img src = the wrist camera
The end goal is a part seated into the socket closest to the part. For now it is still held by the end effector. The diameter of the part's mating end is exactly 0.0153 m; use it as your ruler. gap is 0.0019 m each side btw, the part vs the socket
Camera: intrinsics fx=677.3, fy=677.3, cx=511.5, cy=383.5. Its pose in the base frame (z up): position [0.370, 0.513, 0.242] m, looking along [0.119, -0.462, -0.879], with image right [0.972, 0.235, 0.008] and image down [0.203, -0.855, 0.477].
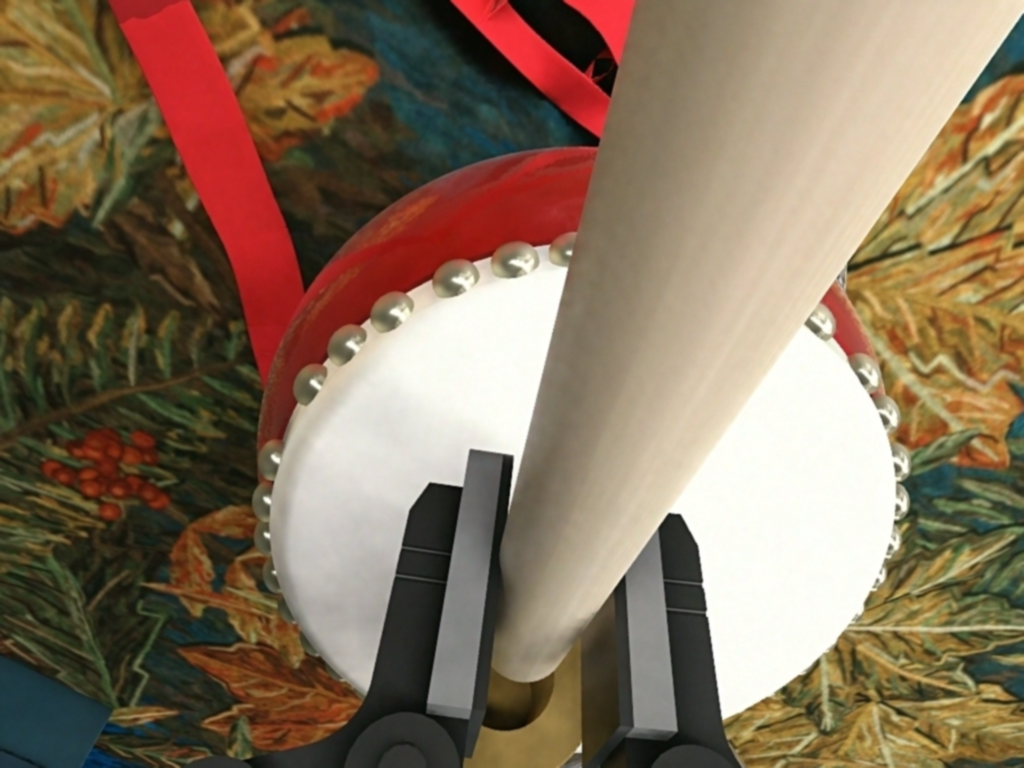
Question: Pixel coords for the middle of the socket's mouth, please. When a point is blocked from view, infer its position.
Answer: [502, 672]
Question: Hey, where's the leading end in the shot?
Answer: [522, 638]
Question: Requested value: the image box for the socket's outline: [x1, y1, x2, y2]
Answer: [450, 618, 554, 730]
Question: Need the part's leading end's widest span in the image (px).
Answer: 89
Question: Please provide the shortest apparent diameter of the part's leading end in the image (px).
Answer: 84
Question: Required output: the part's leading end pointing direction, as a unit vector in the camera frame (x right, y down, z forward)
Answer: [-0.12, 0.58, 0.80]
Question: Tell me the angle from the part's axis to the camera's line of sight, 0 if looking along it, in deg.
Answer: 17
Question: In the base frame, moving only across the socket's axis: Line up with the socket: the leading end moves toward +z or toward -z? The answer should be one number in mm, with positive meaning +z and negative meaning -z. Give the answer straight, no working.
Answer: 3.7
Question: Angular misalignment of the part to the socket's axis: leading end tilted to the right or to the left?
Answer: right
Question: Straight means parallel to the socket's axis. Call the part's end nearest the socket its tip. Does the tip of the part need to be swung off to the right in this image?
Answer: No.
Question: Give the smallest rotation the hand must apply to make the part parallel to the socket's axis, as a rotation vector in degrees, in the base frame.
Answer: [-3, 2, -5]
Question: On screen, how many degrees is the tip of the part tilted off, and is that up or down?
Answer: 2°, up
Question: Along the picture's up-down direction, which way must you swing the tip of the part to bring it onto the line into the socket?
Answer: Downward
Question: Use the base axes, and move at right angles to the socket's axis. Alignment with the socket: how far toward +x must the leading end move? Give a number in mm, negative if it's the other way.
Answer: -1.6
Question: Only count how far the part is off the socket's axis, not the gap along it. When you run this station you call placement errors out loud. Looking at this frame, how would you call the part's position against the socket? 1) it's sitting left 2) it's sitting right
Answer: 2
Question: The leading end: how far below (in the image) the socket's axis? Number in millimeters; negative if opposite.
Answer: -3.9
